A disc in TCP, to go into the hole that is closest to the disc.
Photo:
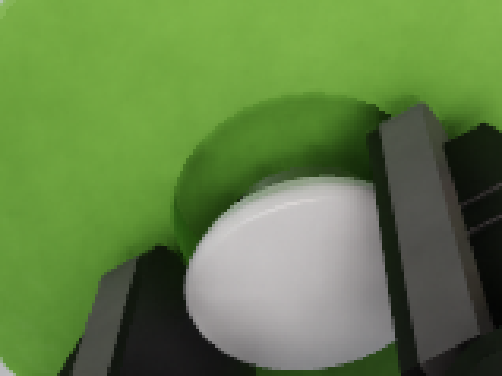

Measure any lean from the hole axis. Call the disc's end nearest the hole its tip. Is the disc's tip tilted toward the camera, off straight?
Yes.
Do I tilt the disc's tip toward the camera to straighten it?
No.
